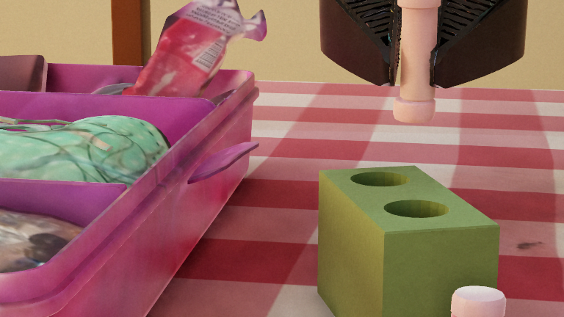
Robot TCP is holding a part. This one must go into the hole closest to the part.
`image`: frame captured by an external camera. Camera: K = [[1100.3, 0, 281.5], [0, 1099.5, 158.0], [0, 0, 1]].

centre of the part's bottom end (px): (413, 118)
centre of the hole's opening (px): (380, 179)
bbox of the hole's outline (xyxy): [350, 171, 409, 186]
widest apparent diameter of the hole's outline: 59 px
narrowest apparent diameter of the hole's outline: 15 px
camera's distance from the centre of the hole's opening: 33.7 cm
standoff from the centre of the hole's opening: 19 mm
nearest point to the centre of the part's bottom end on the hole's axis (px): (381, 117)
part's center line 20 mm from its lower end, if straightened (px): (415, 52)
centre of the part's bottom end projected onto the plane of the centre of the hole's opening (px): (411, 179)
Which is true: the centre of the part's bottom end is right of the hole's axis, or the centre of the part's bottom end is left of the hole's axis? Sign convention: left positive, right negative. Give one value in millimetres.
-10
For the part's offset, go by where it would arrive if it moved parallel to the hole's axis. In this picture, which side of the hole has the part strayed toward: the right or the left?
It has strayed toward the right.
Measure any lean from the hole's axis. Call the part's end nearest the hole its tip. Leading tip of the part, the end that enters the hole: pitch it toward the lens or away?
Toward the lens
